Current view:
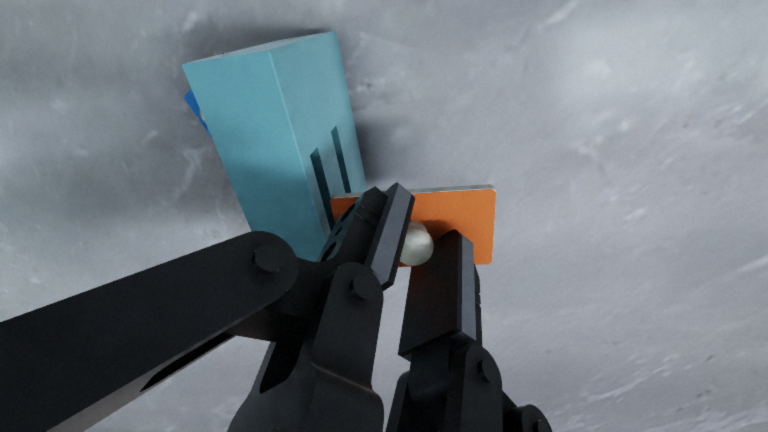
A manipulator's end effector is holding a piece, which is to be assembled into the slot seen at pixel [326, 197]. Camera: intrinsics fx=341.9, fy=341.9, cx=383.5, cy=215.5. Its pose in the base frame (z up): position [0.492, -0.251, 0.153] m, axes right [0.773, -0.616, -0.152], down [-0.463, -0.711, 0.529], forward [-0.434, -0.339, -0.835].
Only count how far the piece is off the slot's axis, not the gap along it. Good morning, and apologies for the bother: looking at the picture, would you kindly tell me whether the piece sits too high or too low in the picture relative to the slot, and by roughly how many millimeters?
Too low, by 12.9 mm
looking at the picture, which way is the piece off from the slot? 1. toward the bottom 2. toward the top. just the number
1
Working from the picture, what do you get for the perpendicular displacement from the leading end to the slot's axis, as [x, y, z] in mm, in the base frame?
[6.0, 10.4, -4.9]
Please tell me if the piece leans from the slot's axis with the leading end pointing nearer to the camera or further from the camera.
Nearer
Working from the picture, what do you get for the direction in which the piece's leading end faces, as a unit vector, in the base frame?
[-0.85, 0.52, 0.06]
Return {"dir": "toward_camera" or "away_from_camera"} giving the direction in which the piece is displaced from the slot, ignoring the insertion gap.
{"dir": "away_from_camera"}
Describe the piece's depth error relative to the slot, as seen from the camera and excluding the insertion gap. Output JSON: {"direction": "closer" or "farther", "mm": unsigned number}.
{"direction": "farther", "mm": 2.0}
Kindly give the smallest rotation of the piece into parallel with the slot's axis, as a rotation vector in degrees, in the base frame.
[-2, -3, 2]
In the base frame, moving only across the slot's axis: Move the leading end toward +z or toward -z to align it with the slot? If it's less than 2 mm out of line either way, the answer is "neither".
-z
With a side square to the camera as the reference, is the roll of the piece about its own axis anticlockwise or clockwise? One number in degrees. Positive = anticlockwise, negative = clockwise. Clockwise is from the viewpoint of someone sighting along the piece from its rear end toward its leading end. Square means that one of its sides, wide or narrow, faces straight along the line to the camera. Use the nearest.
34
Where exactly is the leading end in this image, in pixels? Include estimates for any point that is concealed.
(338, 233)
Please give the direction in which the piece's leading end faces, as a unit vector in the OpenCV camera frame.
[-0.99, 0.05, 0.14]
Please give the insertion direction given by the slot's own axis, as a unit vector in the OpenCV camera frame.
[-0.98, 0.05, 0.21]
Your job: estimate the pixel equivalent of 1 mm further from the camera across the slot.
1.1
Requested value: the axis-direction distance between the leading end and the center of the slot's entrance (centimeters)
0.31 cm
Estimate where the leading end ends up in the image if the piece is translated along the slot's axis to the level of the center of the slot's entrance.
(330, 233)
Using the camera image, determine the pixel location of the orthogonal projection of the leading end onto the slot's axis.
(334, 196)
